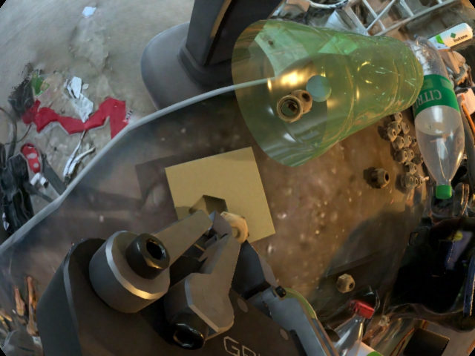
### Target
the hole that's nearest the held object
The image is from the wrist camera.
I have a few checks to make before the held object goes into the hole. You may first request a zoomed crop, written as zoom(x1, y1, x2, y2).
zoom(150, 170, 270, 290)
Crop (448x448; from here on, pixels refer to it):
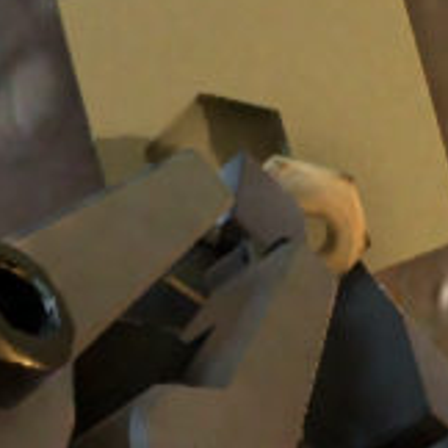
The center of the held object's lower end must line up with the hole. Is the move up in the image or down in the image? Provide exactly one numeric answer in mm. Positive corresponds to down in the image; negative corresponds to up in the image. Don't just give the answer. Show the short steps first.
Leading end at (292, 220), hole at (222, 168)
Gap along the axis ≈ 8.6 mm
Pushed straight in, it lands at (283, 213)
Its miss has a component of 46.5 px down in the image
Scale that way ≈ 4.74 px/mm
Offset = 46.5 / 4.74 = 9.8 mm
So: -9.8
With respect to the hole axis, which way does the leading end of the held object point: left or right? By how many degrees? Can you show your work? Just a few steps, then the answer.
Leading end at (292, 220)
10 mm back along its center line: (301, 231)
If it were straight, that would be at (303, 228)
The difference has a component of 2.0 px left
At about 5.24 px/mm, that's 2.0 / 5.24 = 0.4 mm
Its back end leans asin(0.4 / 10) = 2° that way, so its leading end points right
So: 2 degrees right
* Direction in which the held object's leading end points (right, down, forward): [-0.22, 0.04, 0.97]
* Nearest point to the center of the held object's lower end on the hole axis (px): (228, 172)
